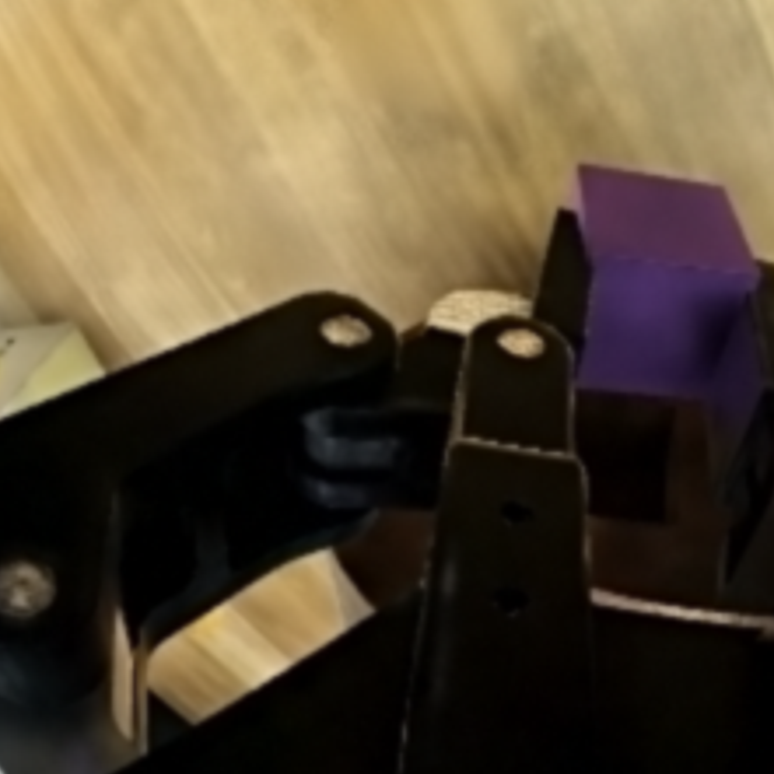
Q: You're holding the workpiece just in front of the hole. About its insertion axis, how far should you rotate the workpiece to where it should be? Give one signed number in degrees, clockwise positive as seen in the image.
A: +10°
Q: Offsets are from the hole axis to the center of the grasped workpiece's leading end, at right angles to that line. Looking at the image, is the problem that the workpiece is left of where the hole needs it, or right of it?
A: It's right of it.
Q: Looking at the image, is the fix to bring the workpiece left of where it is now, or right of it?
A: The fix is to bring it left.
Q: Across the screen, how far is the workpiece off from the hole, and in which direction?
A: 2 mm to the right
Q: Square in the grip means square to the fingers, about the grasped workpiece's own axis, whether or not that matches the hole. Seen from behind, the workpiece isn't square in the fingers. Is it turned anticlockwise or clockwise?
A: anticlockwise
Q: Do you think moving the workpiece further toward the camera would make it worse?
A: No
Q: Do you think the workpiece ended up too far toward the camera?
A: No
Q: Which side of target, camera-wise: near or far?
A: Far.
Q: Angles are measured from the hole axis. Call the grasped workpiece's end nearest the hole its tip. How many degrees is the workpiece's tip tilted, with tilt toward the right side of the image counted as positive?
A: -7°
